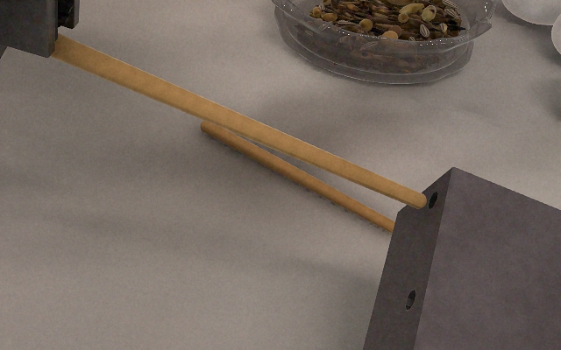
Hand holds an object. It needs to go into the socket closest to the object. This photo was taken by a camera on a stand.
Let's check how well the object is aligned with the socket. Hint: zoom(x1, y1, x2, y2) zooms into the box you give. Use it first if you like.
zoom(340, 130, 450, 240)
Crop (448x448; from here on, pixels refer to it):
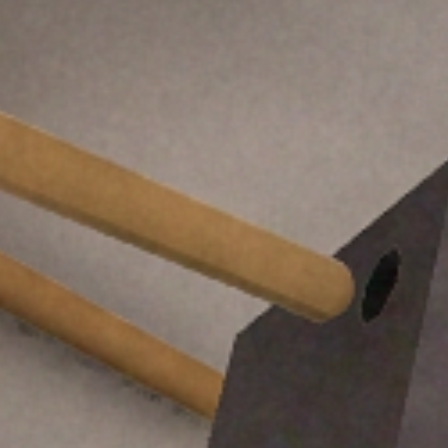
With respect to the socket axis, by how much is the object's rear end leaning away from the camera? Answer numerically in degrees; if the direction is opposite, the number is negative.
-8
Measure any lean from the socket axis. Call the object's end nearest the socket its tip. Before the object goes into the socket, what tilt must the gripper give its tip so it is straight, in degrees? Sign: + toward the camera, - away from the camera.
+8°
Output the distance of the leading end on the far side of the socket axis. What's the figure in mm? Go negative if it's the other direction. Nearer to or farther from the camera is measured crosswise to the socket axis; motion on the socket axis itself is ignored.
-2
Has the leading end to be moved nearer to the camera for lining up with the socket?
no
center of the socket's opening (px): [380, 285]
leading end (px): [343, 298]
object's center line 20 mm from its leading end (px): [110, 198]
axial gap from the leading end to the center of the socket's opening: 3 mm
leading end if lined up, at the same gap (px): [344, 271]
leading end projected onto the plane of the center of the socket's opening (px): [380, 313]
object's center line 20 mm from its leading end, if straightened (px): [98, 199]
